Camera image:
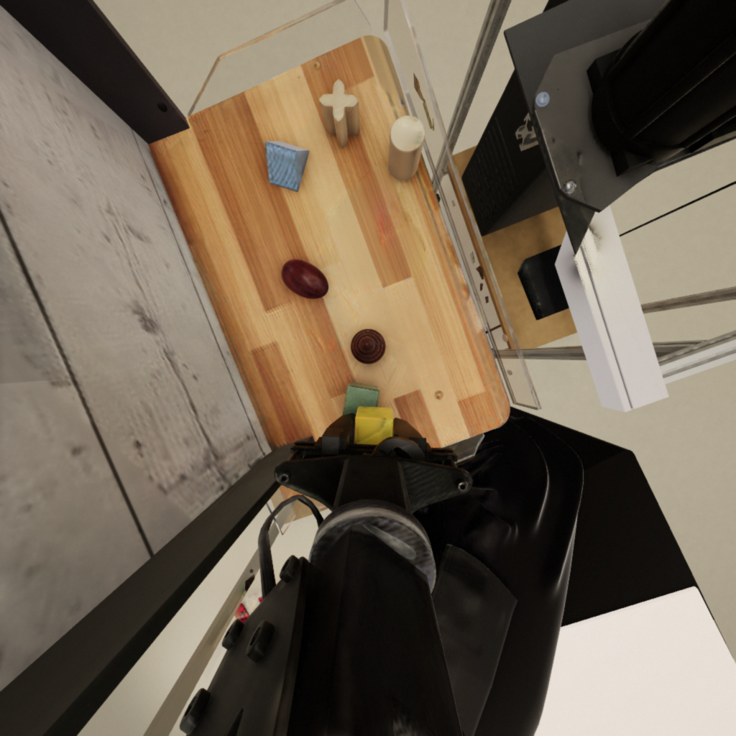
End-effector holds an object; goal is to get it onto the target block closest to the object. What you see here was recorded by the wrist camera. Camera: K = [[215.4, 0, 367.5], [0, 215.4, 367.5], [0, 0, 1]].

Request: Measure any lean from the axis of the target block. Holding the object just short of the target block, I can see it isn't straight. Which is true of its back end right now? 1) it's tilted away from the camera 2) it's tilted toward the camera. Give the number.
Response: 1
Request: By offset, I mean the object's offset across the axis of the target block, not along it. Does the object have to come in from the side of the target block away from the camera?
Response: No
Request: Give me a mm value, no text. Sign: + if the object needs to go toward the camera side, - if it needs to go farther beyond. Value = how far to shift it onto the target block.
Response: -1.7
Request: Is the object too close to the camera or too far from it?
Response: Too close
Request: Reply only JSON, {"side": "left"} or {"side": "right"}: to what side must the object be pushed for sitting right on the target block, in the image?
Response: {"side": "left"}
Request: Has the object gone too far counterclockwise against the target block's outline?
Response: Yes
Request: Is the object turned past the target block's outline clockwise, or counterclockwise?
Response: counterclockwise
